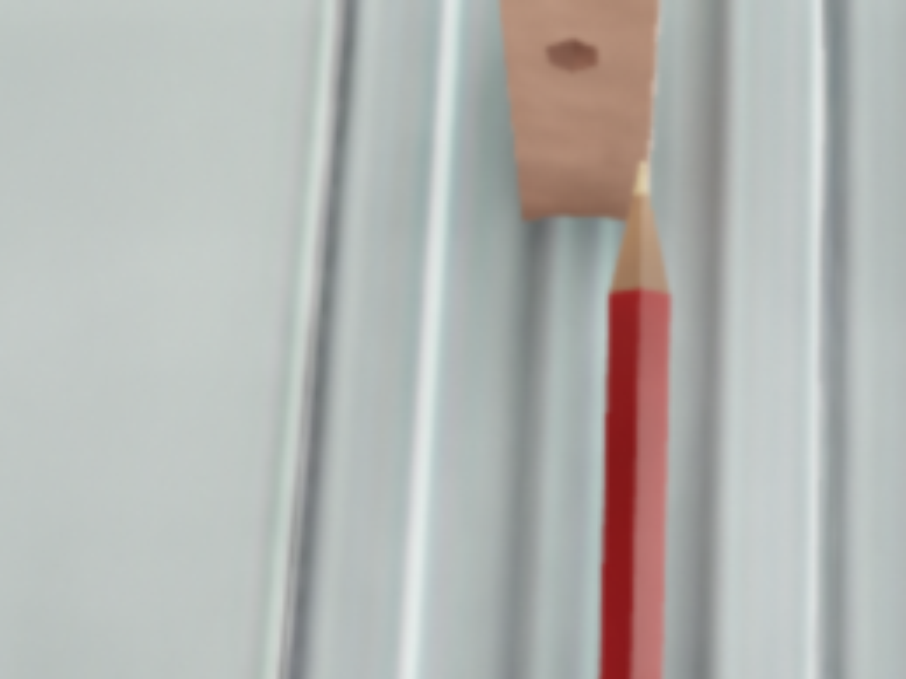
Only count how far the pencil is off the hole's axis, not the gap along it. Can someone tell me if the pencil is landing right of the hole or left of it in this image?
It's landing right of it.
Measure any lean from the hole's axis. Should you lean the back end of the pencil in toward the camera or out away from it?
toward
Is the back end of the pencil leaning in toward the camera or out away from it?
away
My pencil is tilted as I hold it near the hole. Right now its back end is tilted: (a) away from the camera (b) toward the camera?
a
